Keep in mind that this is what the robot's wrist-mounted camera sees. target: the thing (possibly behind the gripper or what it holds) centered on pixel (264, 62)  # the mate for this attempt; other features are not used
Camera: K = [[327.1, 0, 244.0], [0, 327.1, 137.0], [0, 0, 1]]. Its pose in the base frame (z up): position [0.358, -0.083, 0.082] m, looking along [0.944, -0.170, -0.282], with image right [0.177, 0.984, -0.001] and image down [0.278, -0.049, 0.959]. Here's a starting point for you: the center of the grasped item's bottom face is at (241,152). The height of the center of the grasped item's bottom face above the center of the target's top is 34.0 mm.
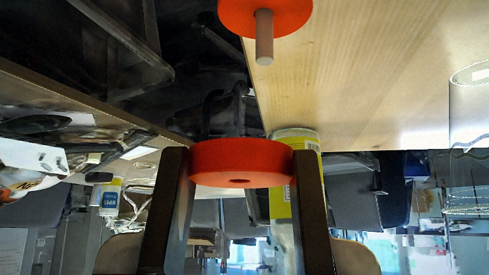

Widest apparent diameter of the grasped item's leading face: 107 px
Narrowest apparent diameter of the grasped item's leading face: 27 px
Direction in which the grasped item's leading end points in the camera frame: [0.01, -0.96, 0.29]
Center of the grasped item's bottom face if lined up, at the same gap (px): (266,150)
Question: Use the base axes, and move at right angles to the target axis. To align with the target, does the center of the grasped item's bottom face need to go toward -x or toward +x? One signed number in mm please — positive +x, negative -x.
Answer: -0.2
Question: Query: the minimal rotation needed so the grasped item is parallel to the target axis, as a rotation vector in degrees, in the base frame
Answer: [0, 0, 0]
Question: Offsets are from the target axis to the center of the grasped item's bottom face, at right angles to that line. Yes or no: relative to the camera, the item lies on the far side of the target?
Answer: Yes
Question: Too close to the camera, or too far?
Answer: Too far.
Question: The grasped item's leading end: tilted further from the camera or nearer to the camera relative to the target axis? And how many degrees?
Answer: 0°
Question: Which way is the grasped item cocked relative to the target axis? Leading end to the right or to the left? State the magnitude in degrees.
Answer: 0°
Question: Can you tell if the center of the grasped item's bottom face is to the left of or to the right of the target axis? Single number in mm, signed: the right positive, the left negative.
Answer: -8.8
